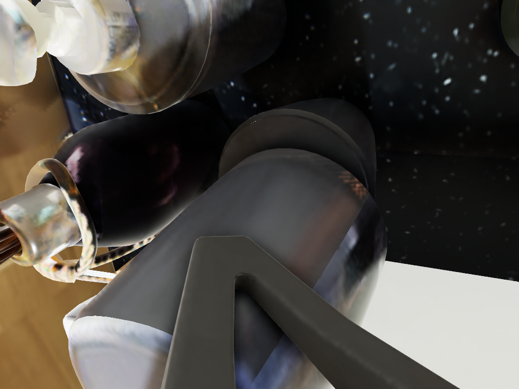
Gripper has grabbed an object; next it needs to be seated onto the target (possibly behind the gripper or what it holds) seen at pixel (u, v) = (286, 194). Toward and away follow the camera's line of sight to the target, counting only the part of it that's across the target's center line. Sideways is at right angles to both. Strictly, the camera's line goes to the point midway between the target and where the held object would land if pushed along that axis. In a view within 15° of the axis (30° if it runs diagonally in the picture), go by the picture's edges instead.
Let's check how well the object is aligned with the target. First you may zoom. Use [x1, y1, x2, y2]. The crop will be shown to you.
[180, 30, 490, 340]
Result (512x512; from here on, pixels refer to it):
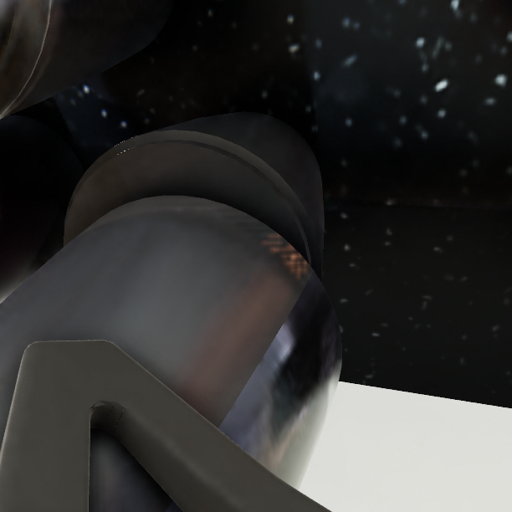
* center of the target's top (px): [176, 271]
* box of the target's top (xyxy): [63, 143, 310, 379]
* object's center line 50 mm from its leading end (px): [107, 449]
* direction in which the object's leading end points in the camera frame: [0.43, -0.39, 0.82]
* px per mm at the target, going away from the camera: 2.9
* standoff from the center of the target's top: 10.1 mm
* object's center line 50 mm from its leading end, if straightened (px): [114, 452]
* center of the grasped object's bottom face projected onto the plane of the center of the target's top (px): [196, 320]
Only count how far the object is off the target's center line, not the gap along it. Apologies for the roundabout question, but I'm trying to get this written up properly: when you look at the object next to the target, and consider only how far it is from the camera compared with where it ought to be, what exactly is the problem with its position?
It's too far from the camera
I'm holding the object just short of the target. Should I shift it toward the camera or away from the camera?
I should shift it toward the camera.
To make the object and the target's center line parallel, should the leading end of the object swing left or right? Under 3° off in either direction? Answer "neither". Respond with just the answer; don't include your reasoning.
neither
